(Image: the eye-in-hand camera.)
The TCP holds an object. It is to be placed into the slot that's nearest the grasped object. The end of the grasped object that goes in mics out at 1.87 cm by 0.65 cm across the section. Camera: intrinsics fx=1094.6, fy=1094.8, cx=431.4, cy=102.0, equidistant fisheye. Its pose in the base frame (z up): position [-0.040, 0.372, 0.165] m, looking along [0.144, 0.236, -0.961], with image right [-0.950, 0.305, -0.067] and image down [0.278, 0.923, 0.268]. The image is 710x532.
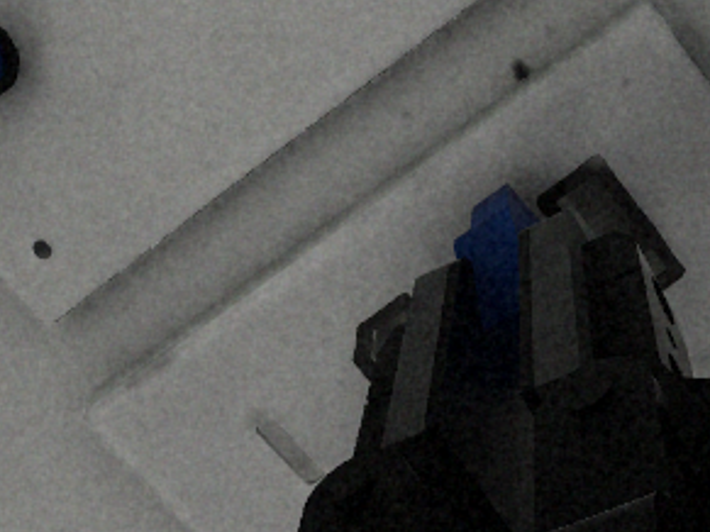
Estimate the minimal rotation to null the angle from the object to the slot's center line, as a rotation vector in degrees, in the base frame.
[6, -2, 0]
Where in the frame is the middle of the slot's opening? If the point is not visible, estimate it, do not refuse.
[612, 237]
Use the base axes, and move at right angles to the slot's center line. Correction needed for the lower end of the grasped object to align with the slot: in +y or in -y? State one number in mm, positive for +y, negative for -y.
+4.4
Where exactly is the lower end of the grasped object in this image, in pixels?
[529, 240]
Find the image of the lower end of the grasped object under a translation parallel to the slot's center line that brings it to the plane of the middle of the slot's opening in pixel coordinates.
[528, 232]
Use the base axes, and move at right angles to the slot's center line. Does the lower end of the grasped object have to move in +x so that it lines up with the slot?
no
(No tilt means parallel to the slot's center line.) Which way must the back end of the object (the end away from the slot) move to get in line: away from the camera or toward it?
Toward it
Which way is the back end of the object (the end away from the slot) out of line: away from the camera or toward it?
Away from the camera
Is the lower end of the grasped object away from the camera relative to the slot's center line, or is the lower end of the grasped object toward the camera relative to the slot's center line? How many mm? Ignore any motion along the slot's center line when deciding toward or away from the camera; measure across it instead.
toward, 2.7 mm
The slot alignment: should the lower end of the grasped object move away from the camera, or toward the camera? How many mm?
away, 2.7 mm
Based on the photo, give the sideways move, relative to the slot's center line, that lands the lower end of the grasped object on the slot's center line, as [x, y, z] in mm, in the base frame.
[-11.7, 4.4, 0.0]
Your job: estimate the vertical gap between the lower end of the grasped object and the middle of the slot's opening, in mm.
3.1 mm
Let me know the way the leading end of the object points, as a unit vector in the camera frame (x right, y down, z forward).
[0.07, -0.38, 0.92]
